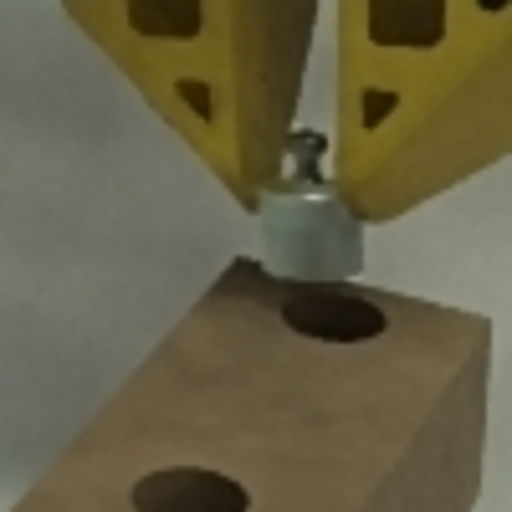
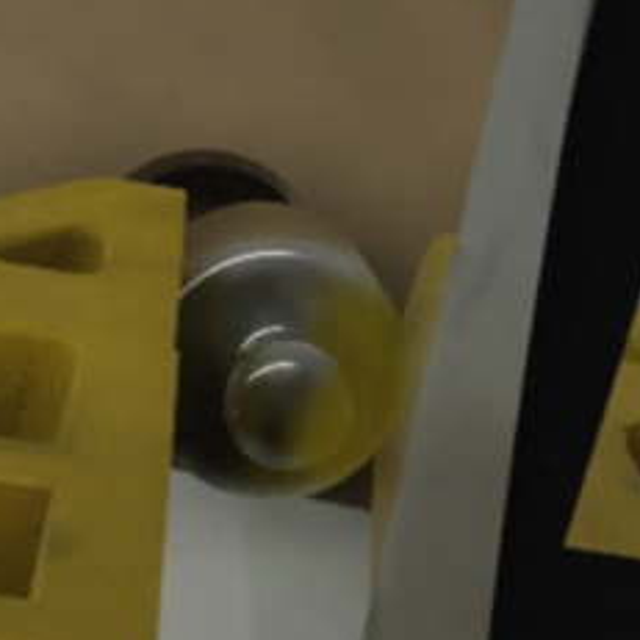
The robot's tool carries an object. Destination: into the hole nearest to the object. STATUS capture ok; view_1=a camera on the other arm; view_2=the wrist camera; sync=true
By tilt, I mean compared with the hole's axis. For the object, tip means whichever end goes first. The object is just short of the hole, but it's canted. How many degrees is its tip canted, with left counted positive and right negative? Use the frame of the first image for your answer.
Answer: -3°

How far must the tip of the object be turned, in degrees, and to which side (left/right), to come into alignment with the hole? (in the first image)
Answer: 3 degrees, left

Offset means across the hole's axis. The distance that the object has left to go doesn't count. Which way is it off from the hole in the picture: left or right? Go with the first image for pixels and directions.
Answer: Left

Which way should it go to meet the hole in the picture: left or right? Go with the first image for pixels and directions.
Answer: Right

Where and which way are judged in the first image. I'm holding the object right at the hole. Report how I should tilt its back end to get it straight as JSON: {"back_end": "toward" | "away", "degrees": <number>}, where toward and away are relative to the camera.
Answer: {"back_end": "toward", "degrees": 14}

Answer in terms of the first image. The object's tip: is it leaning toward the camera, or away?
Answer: toward

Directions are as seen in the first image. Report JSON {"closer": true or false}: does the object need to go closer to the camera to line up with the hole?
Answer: {"closer": true}

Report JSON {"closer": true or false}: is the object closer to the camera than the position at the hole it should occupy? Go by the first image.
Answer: {"closer": false}

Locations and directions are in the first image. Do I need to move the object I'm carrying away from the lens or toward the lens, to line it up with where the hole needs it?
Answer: I need to move it toward the lens.
